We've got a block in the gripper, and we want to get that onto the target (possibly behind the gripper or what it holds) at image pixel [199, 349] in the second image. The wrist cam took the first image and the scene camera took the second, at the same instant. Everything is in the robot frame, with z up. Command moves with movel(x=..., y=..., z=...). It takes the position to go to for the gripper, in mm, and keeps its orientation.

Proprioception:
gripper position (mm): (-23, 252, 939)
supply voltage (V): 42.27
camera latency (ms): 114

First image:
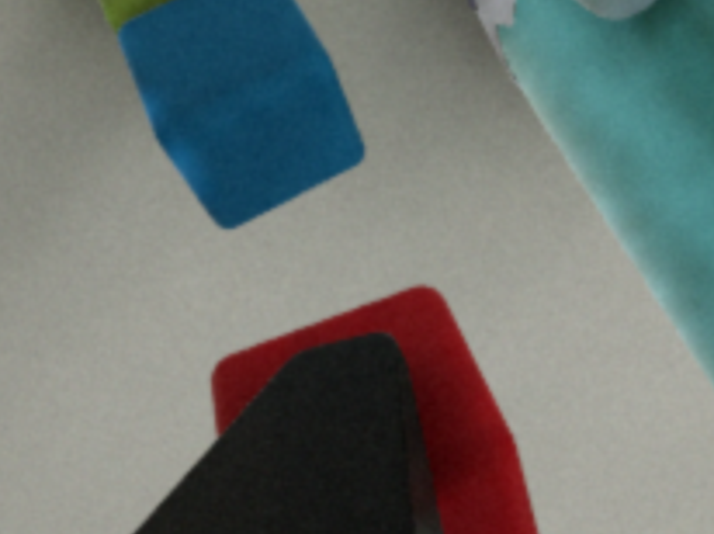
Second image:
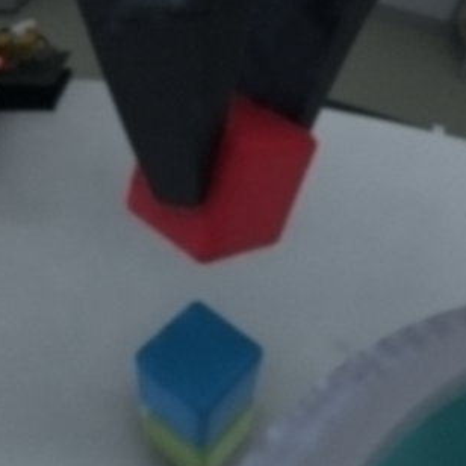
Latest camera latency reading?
114 ms
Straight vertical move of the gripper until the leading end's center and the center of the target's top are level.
movel(x=-23, y=252, z=901)
